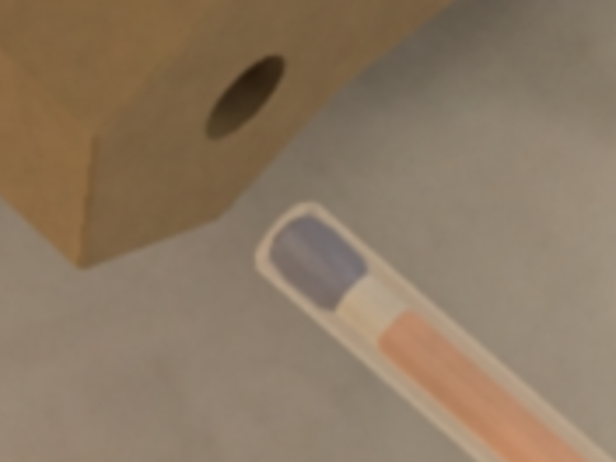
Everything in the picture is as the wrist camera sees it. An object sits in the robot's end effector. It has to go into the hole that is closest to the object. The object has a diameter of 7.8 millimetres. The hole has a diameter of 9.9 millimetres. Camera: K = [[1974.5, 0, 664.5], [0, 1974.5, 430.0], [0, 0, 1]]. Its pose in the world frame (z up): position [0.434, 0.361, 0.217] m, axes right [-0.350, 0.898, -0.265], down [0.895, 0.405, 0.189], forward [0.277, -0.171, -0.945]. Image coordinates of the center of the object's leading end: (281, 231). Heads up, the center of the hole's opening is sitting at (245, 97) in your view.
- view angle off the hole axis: 71 deg
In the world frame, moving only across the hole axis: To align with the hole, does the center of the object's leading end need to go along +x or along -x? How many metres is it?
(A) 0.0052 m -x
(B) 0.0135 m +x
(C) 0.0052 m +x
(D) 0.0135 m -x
A
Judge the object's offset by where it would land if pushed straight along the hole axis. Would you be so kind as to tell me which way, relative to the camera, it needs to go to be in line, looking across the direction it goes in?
Away from the camera
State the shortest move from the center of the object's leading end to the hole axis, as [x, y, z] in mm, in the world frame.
[-5.2, 1.8, -3.8]
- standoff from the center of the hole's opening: 0.0111 m
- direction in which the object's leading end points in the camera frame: [-0.76, -0.65, 0.06]
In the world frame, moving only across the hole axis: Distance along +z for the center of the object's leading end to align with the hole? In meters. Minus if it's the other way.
-0.0038
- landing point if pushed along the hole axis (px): (190, 147)
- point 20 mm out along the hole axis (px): (408, 247)
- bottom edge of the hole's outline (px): (207, 138)
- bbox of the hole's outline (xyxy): [204, 54, 285, 140]
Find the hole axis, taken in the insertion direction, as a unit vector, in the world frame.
[-0.32, -0.95, 0.00]
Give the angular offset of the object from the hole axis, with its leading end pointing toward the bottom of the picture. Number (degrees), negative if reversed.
2
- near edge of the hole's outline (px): (231, 83)
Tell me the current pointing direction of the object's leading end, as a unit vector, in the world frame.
[-0.30, -0.95, 0.02]
